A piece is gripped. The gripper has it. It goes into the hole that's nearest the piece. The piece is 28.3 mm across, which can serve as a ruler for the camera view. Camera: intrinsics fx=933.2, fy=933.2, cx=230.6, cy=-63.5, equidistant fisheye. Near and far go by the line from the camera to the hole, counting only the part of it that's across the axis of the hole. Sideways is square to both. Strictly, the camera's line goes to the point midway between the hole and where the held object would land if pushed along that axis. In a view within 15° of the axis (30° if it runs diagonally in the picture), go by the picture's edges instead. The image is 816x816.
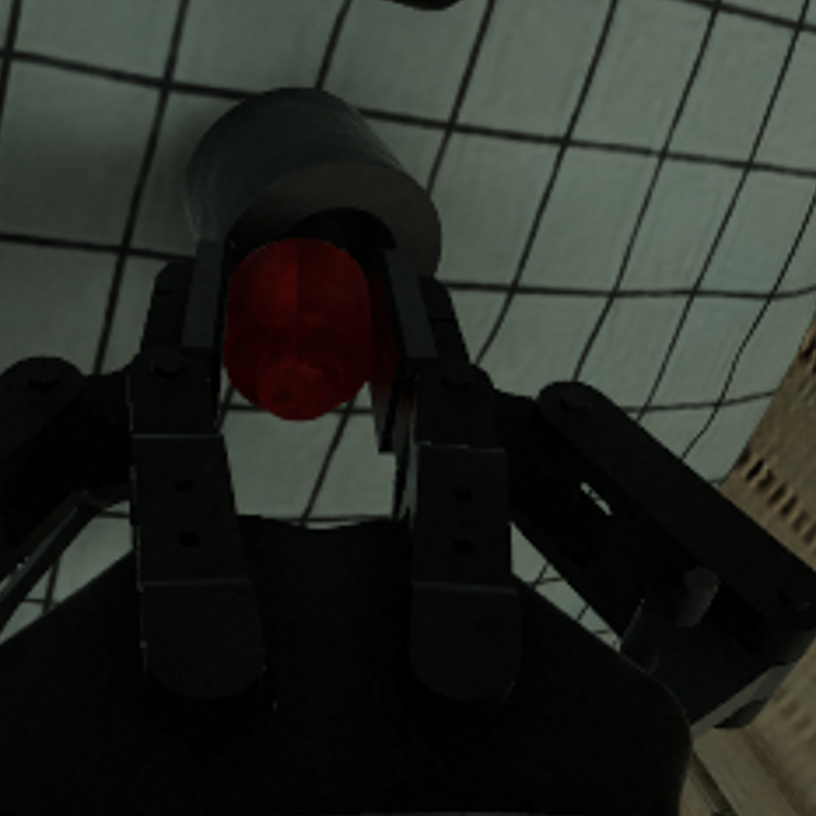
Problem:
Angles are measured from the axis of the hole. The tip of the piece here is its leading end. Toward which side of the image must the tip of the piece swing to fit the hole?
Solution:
Left

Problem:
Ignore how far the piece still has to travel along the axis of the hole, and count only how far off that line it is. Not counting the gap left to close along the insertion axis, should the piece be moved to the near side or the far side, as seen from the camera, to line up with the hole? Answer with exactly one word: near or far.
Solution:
far

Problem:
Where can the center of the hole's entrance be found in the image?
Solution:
[332, 267]

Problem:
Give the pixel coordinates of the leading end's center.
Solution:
[297, 294]

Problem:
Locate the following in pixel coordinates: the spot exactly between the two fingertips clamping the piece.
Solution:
[300, 303]

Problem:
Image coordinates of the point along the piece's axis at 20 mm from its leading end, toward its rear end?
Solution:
[299, 358]

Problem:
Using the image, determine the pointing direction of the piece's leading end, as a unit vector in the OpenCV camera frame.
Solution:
[0.04, -0.26, 0.96]

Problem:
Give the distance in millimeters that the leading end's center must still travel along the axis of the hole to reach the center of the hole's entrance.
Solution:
9.9 mm

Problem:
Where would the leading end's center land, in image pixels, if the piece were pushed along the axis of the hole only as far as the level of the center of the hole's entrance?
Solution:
[285, 268]

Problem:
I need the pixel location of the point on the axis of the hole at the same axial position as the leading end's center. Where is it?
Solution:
[346, 292]
